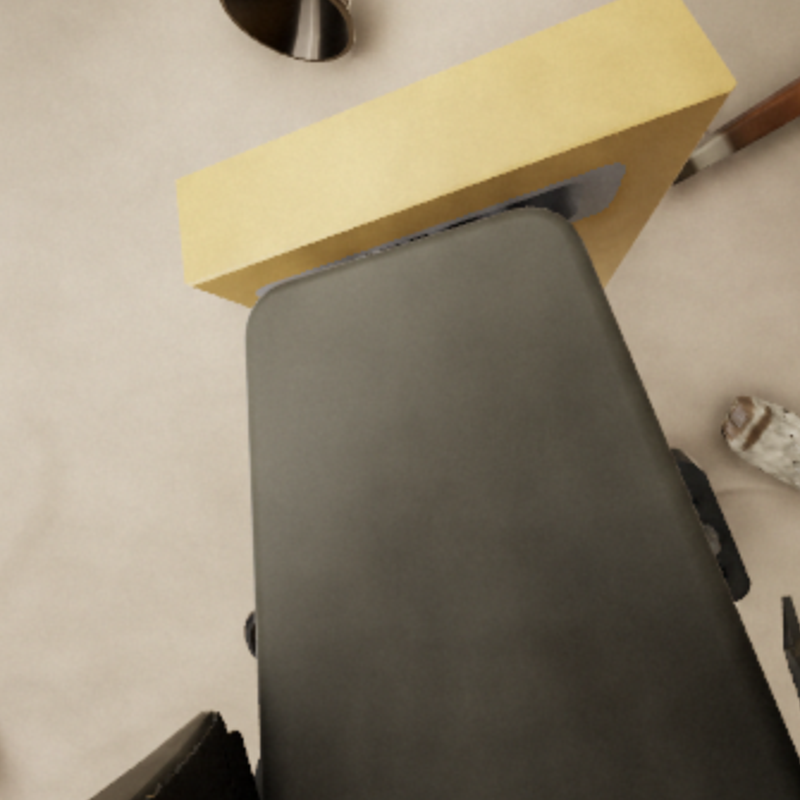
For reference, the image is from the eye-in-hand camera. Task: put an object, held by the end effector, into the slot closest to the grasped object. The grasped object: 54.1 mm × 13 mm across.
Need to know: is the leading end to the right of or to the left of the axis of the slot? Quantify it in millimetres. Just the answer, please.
7 mm left
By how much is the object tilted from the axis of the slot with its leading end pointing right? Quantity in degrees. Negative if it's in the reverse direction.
3.1
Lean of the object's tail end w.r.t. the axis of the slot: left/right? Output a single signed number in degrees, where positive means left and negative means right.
3.1
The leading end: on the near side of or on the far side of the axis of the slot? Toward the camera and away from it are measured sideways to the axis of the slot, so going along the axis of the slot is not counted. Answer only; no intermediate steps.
Near side
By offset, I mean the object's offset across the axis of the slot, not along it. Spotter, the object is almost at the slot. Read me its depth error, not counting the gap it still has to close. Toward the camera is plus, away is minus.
+17 mm
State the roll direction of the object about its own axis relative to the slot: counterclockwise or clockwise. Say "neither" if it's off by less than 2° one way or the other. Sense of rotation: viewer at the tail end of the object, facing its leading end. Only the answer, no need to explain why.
neither
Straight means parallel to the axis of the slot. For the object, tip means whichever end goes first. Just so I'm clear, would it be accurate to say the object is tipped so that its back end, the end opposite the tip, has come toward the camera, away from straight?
Yes
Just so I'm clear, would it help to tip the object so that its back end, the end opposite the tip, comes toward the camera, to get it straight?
No
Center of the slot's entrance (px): (436, 249)
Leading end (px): (400, 257)
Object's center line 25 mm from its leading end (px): (432, 411)
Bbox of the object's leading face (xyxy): [262, 200, 542, 303]
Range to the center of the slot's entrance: 9.5 cm
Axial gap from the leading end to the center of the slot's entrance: 6 mm
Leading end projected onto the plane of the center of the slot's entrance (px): (390, 225)
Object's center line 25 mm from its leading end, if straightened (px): (442, 410)
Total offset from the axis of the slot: 19 mm
